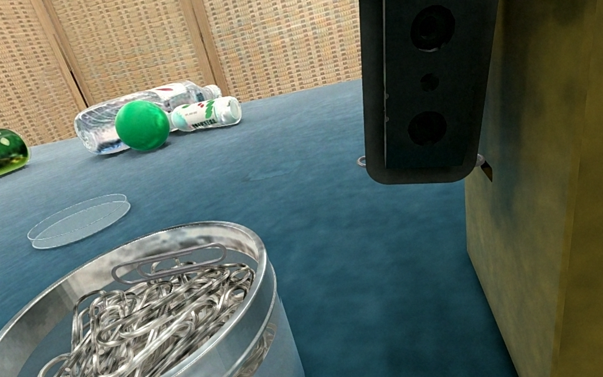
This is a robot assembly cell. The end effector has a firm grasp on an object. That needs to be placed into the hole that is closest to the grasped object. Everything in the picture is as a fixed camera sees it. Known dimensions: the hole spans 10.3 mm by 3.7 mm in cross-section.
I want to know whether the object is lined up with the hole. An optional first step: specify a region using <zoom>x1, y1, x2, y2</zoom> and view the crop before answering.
<zoom>460, 110, 560, 210</zoom>
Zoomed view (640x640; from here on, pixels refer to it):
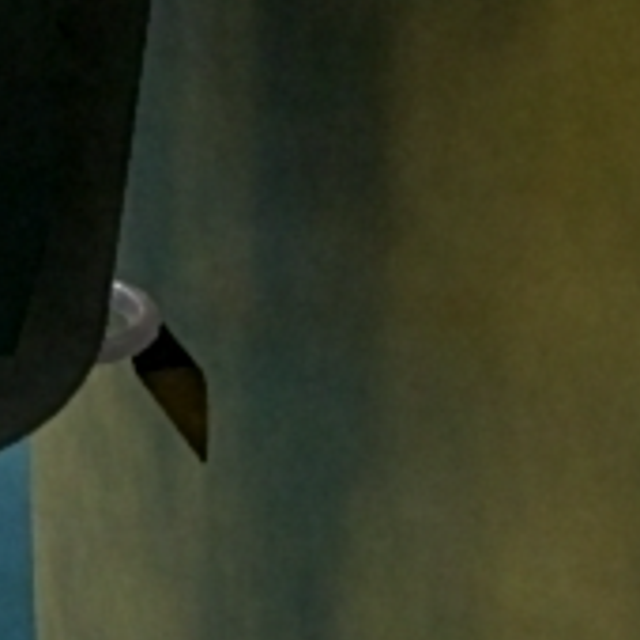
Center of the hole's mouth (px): (167, 372)
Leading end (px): (156, 311)
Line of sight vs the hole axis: 77°
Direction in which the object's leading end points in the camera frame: [0.98, -0.02, -0.20]
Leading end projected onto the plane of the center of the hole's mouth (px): (202, 305)
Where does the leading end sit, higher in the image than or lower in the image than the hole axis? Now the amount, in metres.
Higher, 0.0023 m
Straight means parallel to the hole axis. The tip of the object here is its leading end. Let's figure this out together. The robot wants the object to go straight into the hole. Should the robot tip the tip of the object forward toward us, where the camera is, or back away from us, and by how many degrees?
Forward toward us, 4 degrees.
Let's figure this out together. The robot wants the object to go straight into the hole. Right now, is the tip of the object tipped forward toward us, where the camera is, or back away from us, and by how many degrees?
Back away from us, 4 degrees.
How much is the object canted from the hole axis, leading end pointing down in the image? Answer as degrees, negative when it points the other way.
6
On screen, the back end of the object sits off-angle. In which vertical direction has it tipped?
Up
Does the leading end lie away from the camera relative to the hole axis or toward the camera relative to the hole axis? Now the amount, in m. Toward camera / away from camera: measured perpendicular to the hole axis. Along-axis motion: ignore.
Toward, 0.0058 m
